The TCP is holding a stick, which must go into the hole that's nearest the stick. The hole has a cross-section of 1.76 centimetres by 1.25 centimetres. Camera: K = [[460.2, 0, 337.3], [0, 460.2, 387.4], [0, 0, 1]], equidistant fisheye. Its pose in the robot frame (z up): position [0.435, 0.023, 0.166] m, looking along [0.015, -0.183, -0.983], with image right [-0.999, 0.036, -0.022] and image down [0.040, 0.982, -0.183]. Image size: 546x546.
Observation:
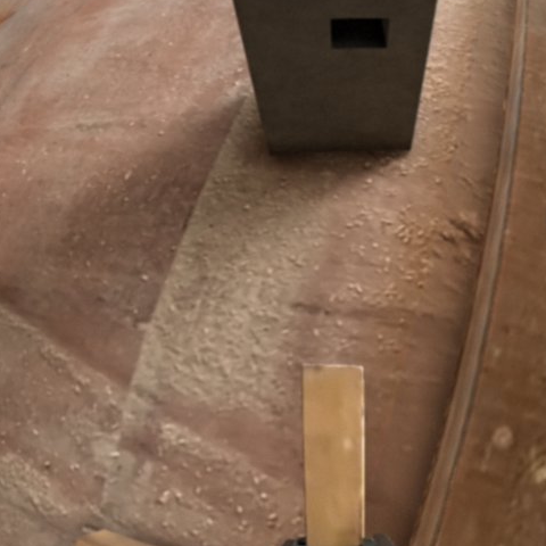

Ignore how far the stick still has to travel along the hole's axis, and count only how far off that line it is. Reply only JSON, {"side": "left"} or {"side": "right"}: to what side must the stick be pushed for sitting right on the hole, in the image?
{"side": "right"}
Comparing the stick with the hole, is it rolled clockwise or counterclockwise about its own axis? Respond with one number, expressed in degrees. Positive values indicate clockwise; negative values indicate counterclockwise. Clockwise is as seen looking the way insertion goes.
0
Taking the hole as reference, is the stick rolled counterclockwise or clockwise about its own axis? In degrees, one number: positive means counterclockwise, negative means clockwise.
0
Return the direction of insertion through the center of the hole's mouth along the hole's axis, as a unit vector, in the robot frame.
[0.00, -1.00, 0.00]
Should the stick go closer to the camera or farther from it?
Closer
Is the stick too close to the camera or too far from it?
Too far
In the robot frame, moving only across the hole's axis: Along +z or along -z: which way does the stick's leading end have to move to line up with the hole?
+z
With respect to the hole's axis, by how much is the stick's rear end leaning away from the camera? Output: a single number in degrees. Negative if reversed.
6
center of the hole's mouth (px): [359, 33]
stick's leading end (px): [332, 365]
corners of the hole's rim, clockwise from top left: [330, 18], [389, 18], [387, 48], [331, 49]
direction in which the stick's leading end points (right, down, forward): [-0.02, -1.00, 0.08]
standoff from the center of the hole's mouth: 104.2 mm
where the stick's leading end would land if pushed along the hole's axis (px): [321, 40]
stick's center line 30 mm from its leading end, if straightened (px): [337, 513]
